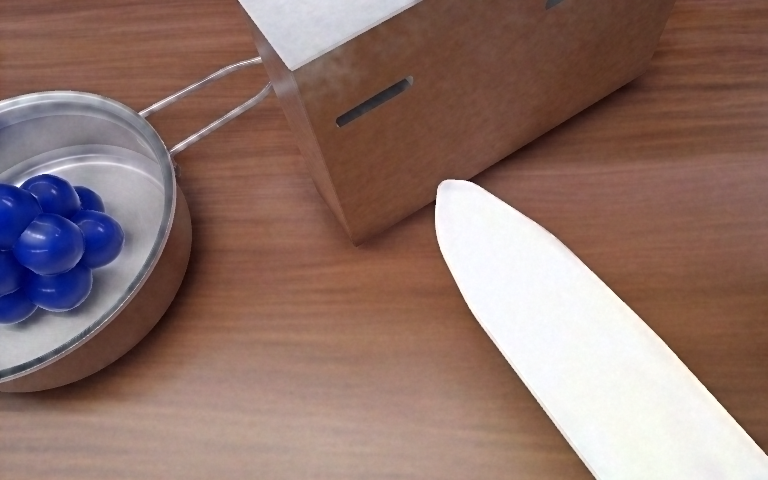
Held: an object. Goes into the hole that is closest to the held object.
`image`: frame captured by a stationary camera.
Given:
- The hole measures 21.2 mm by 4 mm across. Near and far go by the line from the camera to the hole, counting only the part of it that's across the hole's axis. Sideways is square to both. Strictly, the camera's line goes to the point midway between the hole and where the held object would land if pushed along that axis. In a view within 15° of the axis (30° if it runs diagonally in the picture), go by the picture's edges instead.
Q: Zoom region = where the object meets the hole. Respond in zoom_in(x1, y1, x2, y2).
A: zoom_in(260, 10, 730, 480)
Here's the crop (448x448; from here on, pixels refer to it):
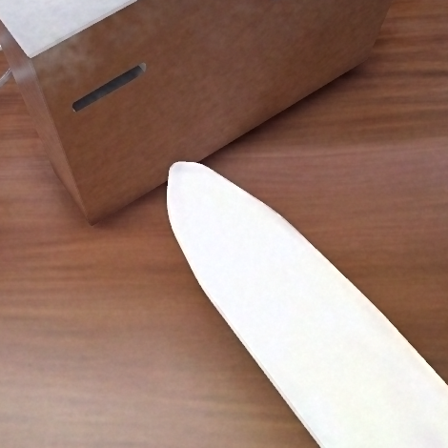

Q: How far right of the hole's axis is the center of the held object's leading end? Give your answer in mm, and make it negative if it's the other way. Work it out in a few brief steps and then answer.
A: Leading end at [174, 163], hole at [109, 87]
Gap along the axis ≈ 27.0 mm
Pushed straight in, it lands at [112, 87]
Its miss has a component of 2.2 px right
Scale that way ≈ 4.13 px/mm
Offset = 2.2 / 4.13 = 0.5 mm
Answer: 0.5

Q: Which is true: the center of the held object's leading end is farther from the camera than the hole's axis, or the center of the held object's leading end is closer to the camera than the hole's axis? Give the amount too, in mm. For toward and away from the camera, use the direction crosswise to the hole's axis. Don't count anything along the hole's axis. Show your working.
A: Leading end at [174, 163], hole at [109, 87]
Gap along the axis ≈ 27.0 mm
Pushed straight in, it lands at [112, 87]
Its miss has a component of 1.5 px farther from the camera
Scale that way ≈ 2.47 px/mm
Offset = 1.5 / 2.47 = 0.6 mm
Answer: farther, 0.6 mm

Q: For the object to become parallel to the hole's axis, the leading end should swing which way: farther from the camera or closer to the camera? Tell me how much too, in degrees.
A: farther, 6 deg

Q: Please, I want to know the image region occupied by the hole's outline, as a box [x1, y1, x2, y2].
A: [72, 63, 146, 111]

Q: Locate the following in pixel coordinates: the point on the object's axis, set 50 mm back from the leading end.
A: [321, 355]

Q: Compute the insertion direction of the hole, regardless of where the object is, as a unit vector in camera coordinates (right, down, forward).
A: [-0.52, -0.74, 0.42]

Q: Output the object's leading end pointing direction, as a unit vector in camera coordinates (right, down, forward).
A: [-0.53, -0.78, 0.33]

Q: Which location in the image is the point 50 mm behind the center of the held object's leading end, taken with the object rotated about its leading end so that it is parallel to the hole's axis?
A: [327, 351]
